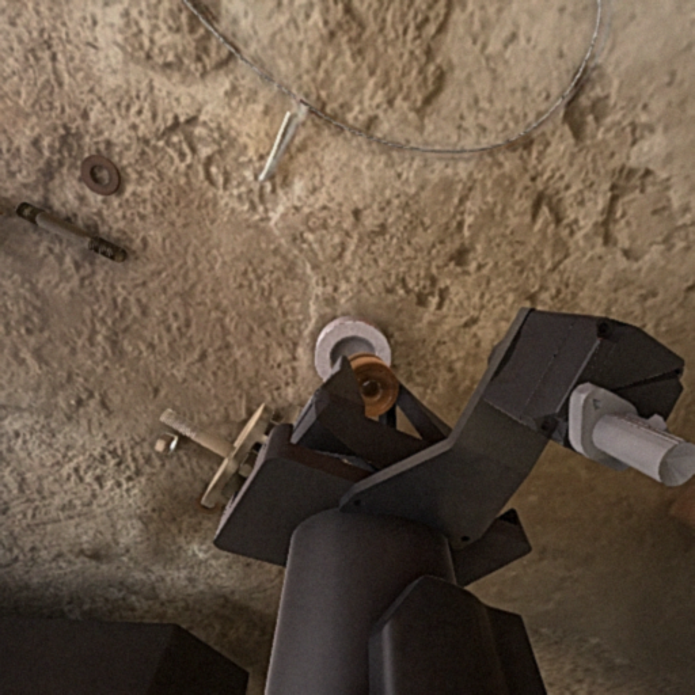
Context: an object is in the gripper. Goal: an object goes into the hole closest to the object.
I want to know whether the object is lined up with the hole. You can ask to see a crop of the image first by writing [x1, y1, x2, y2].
[250, 310, 390, 450]
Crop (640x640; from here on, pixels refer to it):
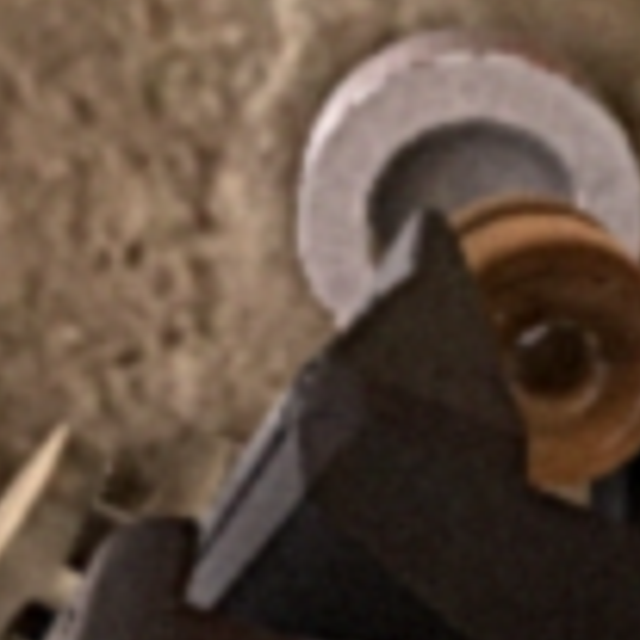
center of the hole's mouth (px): (473, 224)
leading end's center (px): (514, 303)
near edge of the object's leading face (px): (491, 194)
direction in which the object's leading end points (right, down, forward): [-0.14, -0.23, 0.96]
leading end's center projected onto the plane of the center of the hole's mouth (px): (500, 242)
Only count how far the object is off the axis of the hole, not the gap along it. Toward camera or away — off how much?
3.9 mm away from the camera.
